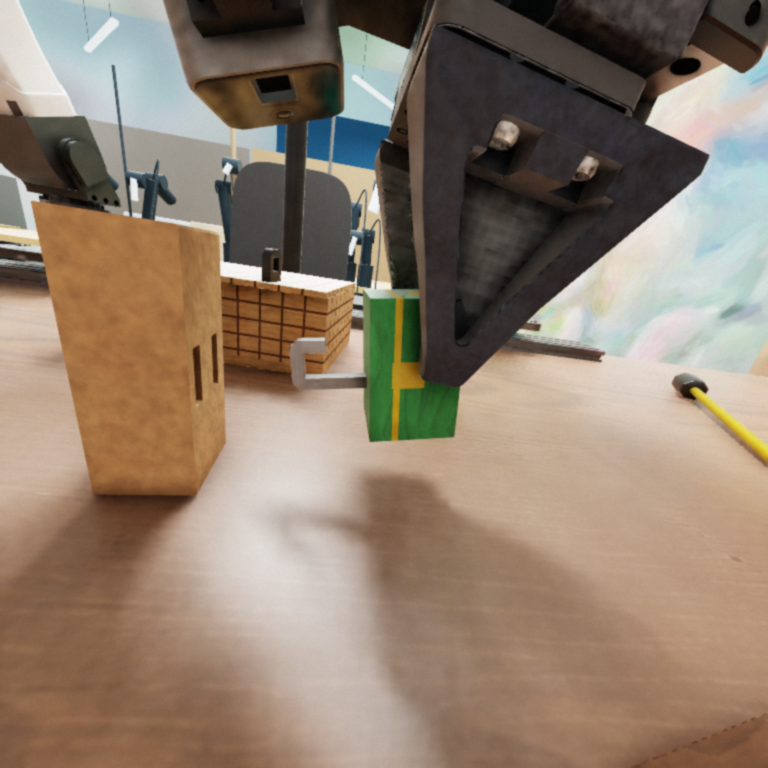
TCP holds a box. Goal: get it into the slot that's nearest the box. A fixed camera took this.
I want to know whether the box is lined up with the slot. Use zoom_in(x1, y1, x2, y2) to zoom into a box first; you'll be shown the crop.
zoom_in(90, 170, 470, 550)
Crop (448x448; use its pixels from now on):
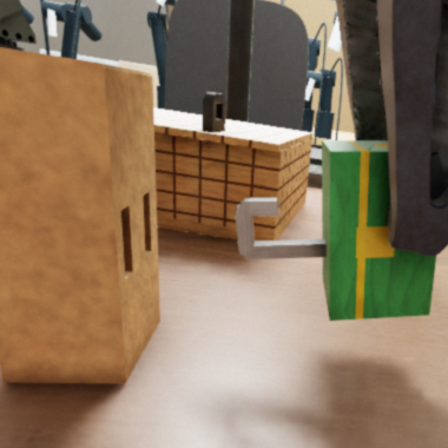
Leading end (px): (237, 229)
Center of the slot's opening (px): (147, 224)
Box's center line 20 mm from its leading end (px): (298, 228)
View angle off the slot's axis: 73°
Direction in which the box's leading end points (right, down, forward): [-0.99, 0.03, -0.13]
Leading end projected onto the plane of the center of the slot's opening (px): (141, 220)
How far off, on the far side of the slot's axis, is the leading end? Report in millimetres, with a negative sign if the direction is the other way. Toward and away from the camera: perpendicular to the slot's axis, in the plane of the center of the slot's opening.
-6.0
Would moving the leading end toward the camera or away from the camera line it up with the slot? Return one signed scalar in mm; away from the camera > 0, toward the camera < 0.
6.0
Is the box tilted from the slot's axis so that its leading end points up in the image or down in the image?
Down
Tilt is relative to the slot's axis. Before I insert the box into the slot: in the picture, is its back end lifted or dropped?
Lifted
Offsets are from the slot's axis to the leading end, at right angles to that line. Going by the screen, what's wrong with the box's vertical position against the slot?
It's high
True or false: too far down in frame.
False
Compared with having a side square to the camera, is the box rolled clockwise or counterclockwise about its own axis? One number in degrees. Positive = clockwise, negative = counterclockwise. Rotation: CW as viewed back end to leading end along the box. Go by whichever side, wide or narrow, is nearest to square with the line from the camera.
-18
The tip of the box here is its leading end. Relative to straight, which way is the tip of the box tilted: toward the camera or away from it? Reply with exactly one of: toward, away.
away
